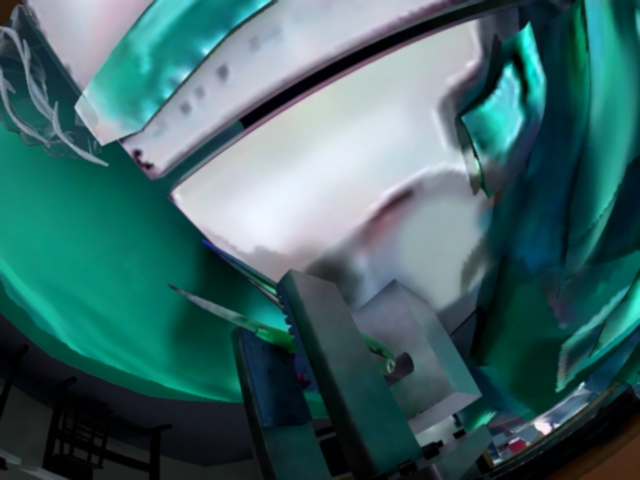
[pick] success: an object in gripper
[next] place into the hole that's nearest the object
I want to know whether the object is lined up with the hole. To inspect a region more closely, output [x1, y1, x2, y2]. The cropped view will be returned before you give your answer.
[340, 330, 440, 430]
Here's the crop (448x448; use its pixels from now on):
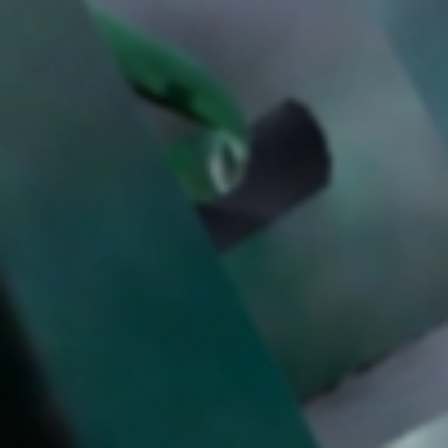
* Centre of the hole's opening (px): [238, 188]
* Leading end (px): [220, 163]
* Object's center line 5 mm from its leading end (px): [196, 153]
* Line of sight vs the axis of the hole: 35°
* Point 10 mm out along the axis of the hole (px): [190, 175]
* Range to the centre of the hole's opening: 16.5 cm
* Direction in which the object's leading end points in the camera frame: [0.72, 0.52, 0.46]
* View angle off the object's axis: 39°
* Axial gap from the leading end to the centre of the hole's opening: 3 mm
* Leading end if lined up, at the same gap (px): [224, 184]
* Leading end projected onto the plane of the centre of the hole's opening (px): [234, 167]
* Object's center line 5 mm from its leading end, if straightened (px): [196, 156]
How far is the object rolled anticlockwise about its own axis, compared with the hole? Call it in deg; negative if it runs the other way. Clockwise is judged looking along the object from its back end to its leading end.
0
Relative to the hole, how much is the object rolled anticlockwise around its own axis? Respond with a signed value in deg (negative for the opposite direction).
0
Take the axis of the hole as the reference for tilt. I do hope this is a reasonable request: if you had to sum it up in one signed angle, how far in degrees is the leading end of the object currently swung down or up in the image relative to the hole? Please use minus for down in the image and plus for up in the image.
-4°
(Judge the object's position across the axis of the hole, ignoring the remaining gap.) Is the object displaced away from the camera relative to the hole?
Yes
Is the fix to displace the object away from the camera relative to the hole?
No
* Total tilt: 5°
